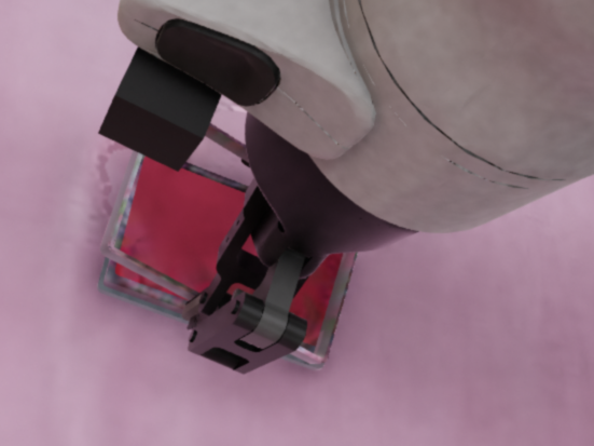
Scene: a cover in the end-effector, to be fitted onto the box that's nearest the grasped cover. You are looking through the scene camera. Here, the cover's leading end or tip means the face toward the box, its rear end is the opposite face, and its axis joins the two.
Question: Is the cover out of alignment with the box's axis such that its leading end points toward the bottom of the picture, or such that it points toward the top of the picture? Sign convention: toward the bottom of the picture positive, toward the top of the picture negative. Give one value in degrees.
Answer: -5
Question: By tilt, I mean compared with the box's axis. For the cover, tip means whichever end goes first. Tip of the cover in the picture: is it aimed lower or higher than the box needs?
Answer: higher
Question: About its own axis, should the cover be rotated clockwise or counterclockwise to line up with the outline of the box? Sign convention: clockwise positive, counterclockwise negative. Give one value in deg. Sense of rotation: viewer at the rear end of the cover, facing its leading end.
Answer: -3
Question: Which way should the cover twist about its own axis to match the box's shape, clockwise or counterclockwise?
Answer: Counterclockwise
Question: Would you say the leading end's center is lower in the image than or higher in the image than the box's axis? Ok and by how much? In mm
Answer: Higher, 1 mm
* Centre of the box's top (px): [235, 252]
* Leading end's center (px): [234, 235]
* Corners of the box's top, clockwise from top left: [144, 144], [360, 228], [328, 362], [93, 279]
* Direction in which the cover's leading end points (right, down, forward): [-0.53, 0.19, 0.83]
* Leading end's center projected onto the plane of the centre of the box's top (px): [223, 248]
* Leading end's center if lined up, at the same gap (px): [247, 239]
